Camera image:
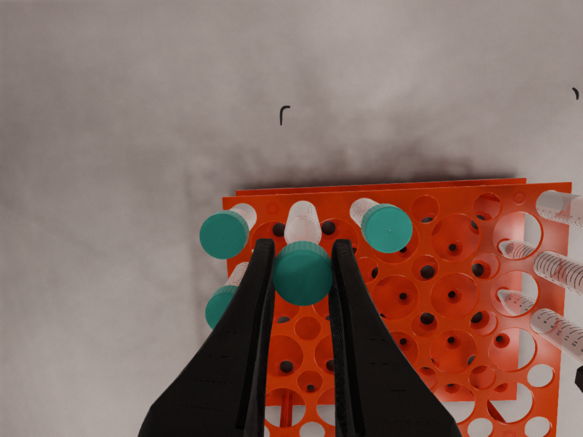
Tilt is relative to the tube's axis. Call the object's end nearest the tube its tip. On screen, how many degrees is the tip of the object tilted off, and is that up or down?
5°, up
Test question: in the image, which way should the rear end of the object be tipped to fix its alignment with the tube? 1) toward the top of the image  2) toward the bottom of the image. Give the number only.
1
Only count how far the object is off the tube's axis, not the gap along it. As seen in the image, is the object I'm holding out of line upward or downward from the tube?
downward
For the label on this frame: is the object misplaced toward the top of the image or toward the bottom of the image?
Bottom
